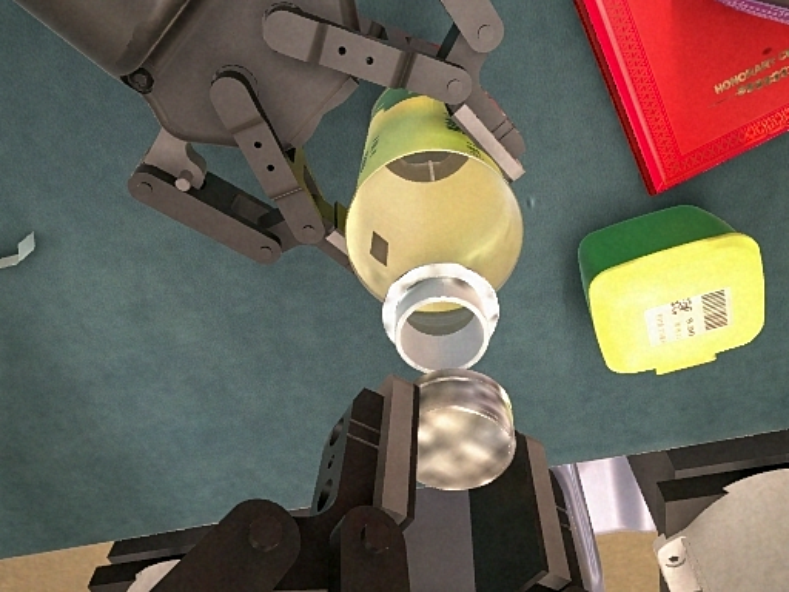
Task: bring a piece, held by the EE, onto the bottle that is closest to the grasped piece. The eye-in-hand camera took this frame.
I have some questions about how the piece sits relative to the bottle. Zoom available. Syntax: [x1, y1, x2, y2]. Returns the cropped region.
[280, 240, 560, 520]
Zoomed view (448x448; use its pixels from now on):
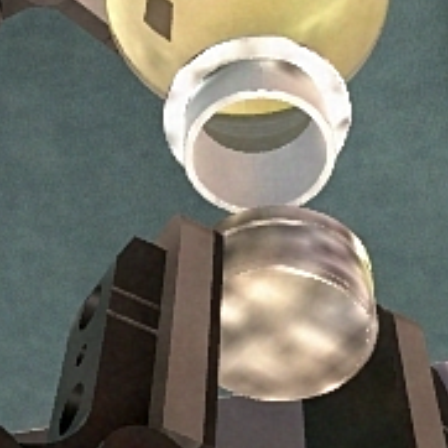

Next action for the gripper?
Move the piece 0.8 mm to the left and 9.3 mm toward the viewer. Then push it straight on.

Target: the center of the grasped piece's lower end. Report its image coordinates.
(276, 277)

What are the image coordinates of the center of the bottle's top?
(259, 156)

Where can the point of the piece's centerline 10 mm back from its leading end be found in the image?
(280, 326)

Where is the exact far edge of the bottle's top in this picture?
(265, 216)

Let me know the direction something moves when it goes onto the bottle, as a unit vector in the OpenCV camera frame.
[0.01, -0.52, 0.86]

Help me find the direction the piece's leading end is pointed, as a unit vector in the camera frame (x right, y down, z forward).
[0.04, -0.52, 0.85]

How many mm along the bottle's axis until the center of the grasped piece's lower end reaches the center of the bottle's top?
18.7 mm

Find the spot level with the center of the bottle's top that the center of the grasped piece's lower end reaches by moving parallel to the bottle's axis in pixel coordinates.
(269, 201)

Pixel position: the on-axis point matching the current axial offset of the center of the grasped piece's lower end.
(266, 229)

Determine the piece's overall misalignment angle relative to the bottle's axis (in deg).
1
